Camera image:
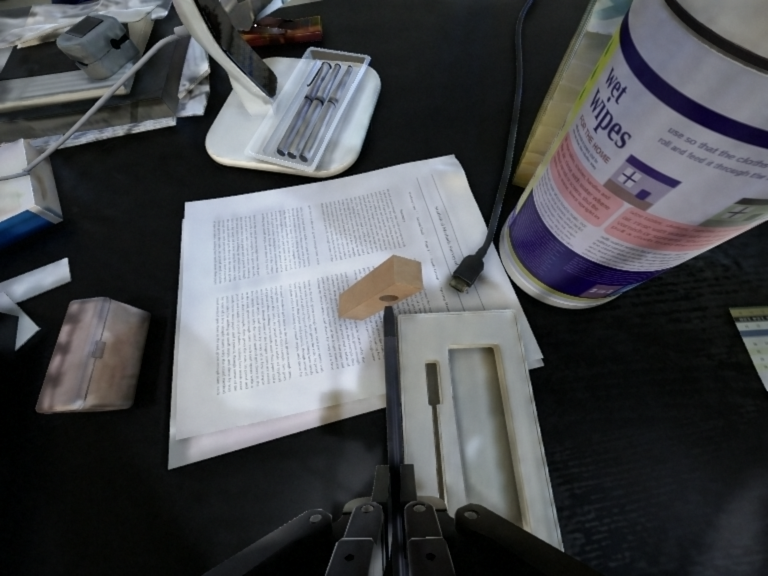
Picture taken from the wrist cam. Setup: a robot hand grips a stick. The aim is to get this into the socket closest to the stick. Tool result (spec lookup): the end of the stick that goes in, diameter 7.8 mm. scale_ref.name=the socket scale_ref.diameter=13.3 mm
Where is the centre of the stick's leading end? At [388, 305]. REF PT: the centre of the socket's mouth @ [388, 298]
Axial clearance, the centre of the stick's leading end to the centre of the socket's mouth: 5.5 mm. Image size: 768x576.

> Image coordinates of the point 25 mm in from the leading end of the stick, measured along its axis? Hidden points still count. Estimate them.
[390, 343]
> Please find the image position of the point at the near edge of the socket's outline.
[388, 295]
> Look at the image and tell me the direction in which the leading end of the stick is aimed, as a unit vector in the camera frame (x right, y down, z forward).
[-0.04, -0.93, 0.37]
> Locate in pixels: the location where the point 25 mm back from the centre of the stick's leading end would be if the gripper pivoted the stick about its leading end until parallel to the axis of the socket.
[389, 343]
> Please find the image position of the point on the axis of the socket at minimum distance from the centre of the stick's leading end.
[389, 306]
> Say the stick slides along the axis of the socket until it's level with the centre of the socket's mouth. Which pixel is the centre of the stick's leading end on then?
[388, 297]
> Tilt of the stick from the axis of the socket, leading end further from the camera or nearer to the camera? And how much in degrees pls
0.2° further
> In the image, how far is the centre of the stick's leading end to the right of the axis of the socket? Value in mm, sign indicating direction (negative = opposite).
-0.4
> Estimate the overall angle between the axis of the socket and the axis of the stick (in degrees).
0.7
